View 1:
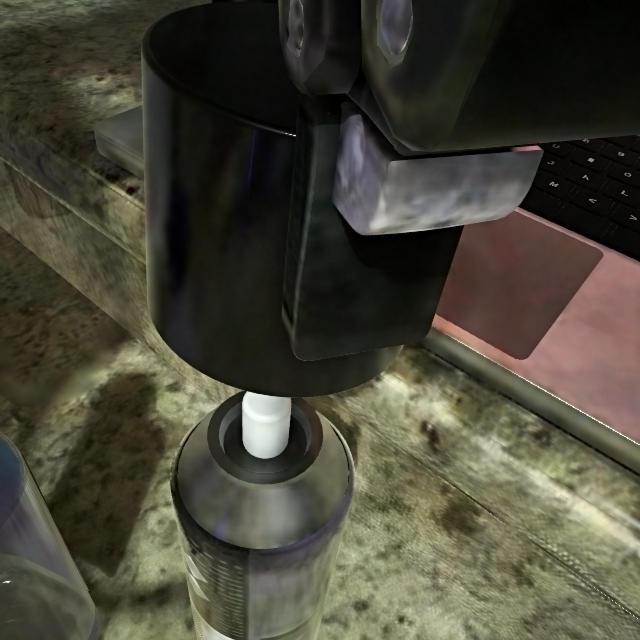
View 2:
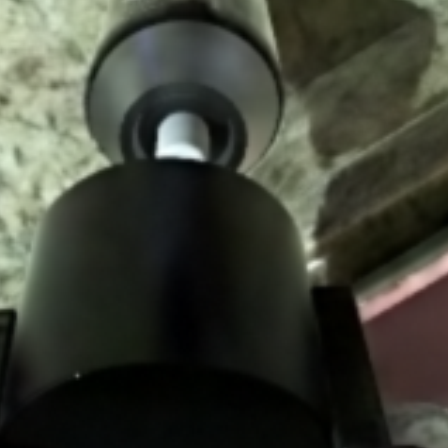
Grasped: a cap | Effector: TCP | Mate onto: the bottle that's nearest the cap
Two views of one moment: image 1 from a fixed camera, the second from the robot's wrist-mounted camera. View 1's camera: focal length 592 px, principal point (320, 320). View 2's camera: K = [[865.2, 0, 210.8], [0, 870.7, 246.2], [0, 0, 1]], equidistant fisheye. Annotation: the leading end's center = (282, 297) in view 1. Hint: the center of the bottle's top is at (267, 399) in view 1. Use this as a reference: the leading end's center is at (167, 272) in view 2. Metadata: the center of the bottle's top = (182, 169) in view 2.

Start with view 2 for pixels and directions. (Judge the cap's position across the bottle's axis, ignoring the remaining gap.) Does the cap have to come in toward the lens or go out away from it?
in

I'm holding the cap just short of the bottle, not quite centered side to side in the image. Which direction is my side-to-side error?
Leftward.

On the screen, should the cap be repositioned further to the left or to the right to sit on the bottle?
It should be repositioned further to the right.

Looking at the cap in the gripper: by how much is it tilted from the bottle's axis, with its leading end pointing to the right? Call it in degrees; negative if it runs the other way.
-1

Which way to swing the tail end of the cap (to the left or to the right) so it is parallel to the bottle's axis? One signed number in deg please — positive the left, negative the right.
1

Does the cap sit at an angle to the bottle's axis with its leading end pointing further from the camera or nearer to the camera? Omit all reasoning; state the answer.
nearer

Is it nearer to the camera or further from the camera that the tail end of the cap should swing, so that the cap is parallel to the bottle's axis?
nearer
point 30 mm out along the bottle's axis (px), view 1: (270, 310)
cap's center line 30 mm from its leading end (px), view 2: (166, 395)
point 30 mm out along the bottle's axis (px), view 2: (180, 247)
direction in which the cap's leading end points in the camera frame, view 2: [-0.03, -0.64, 0.77]
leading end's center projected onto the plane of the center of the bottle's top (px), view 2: (172, 176)
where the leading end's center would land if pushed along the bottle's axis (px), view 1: (275, 405)

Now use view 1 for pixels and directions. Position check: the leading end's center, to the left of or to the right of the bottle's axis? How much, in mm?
right, 2 mm

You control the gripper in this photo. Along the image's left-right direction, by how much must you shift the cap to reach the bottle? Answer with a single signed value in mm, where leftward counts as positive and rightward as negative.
+2 mm
